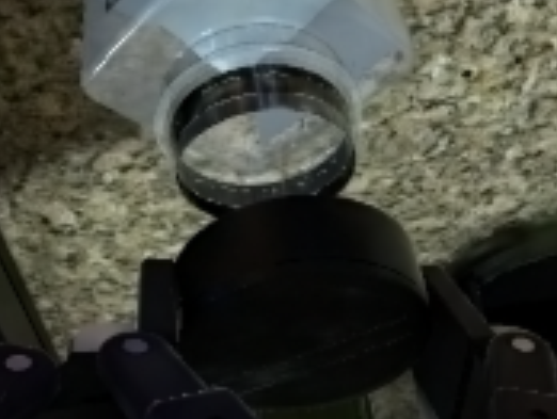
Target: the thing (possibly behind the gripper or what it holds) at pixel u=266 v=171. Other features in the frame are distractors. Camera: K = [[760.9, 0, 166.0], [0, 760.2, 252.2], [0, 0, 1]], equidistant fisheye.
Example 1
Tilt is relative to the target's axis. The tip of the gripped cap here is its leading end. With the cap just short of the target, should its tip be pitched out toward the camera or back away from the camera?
Out toward the camera
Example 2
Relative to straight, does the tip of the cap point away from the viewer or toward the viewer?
away
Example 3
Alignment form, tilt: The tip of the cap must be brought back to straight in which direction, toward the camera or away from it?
The tip must be brought back 7° toward the camera.
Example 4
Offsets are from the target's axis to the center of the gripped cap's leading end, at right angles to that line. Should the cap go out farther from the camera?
Yes
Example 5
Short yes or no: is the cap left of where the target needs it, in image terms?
No
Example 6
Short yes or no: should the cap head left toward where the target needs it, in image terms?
Yes
